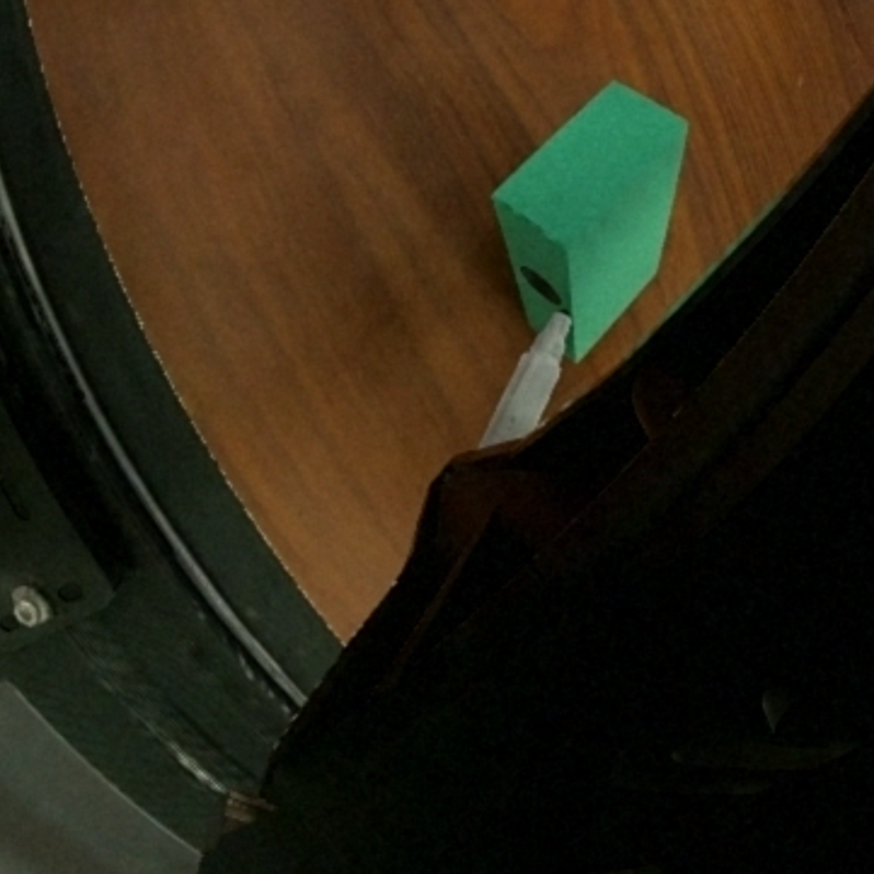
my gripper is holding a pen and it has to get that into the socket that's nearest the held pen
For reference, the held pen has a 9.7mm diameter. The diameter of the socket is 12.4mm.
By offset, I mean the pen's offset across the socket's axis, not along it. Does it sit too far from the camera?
No.
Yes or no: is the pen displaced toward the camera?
Yes
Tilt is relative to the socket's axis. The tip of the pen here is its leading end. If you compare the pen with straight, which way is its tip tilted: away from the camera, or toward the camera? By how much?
Away from the camera, 12 degrees
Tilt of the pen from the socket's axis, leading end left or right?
left
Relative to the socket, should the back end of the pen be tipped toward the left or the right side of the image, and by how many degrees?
Toward the left side, 16 degrees
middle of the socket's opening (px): (540, 285)
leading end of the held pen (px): (565, 309)
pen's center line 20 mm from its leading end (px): (533, 380)
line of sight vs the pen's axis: 64°
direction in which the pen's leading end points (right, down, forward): [0.43, -0.85, 0.29]
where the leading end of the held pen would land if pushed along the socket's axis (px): (572, 302)
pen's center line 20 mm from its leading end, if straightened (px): (511, 369)
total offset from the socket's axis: 12 mm
